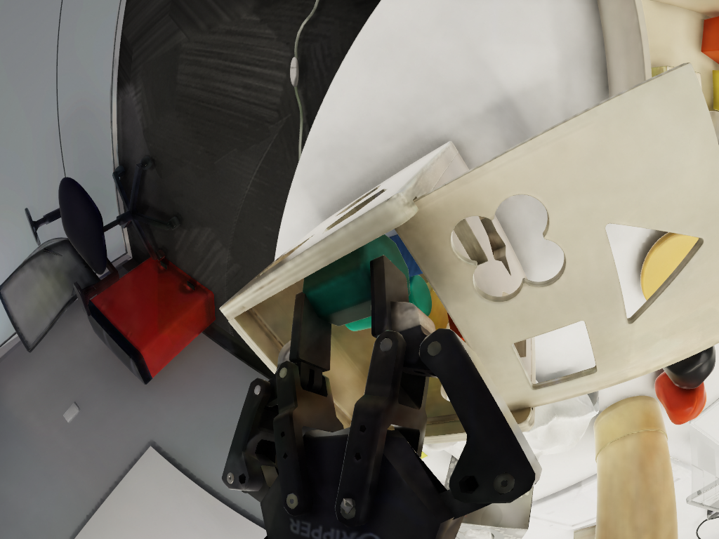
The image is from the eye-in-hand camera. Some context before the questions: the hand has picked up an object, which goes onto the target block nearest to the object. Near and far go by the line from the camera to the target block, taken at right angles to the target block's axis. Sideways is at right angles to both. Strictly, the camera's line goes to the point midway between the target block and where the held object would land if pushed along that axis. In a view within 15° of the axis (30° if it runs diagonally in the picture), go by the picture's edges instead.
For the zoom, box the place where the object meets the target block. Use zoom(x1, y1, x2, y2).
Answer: zoom(280, 150, 470, 340)
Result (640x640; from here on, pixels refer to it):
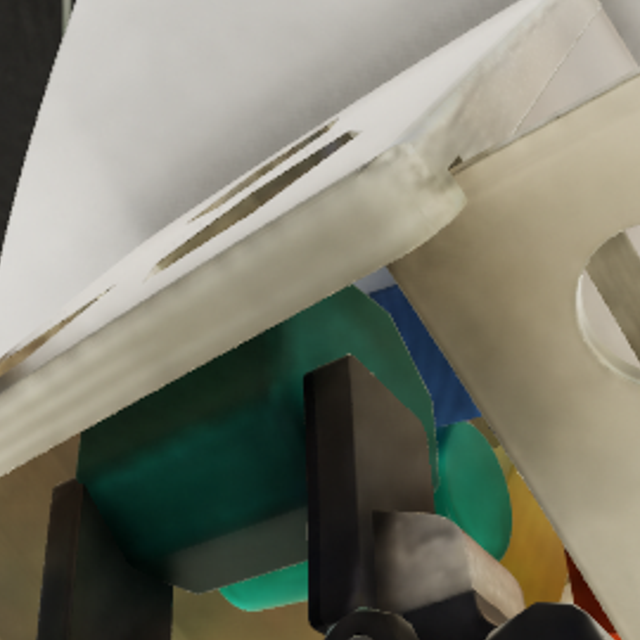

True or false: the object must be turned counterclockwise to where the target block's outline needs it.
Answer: False

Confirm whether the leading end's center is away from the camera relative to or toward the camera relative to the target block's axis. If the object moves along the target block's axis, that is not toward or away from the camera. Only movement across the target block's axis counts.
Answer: Toward

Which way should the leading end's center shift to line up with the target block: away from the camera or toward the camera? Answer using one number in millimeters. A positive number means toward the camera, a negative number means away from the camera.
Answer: -2.5

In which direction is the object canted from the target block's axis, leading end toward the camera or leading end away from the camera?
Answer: Away

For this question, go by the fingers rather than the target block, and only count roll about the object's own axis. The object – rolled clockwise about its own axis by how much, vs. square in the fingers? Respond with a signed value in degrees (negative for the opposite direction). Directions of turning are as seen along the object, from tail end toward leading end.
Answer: -0.6

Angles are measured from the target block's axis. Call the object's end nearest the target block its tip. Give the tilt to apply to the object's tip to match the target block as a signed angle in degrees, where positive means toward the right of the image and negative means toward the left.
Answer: -9.7°

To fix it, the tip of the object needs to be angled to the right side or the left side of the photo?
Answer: It needs to be angled to the left side.

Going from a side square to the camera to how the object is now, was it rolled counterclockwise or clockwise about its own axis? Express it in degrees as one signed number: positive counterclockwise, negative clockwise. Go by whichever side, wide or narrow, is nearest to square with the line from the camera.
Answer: -10.7

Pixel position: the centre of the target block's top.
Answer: (385, 368)

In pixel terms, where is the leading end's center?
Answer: (313, 398)

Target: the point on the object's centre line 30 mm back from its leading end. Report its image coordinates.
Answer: (220, 465)

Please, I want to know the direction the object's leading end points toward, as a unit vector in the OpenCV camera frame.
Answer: [0.48, -0.32, 0.82]

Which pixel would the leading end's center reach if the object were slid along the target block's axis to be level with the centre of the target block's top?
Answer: (358, 336)

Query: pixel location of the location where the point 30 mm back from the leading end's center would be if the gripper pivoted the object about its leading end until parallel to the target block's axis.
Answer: (240, 500)

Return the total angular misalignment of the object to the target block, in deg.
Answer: 11.2 deg
